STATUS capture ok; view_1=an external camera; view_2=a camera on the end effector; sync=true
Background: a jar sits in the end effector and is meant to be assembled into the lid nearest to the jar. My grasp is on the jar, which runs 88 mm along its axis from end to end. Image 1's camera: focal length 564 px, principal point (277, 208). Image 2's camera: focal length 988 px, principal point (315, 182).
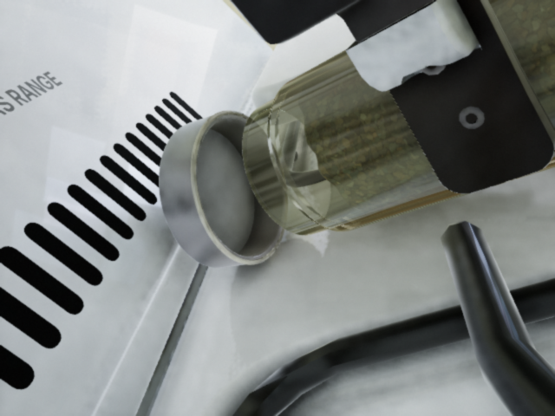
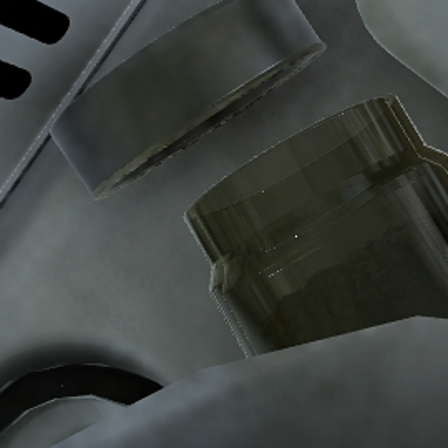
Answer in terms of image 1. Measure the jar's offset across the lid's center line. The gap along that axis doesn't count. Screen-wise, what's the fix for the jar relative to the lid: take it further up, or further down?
Take it further down on the screen.
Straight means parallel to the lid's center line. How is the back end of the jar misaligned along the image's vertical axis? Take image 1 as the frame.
Tilted up
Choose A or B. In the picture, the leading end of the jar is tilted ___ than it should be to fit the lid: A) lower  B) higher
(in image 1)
A
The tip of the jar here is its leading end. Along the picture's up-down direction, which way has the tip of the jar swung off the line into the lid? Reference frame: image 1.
Downward
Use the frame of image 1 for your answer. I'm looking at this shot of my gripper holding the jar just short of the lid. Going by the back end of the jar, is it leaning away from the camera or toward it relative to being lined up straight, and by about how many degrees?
Toward the camera, 6°
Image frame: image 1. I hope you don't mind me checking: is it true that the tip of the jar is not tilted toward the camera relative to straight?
Yes
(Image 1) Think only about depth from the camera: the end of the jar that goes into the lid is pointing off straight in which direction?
Away from the camera
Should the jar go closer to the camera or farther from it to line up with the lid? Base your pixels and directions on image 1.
Closer
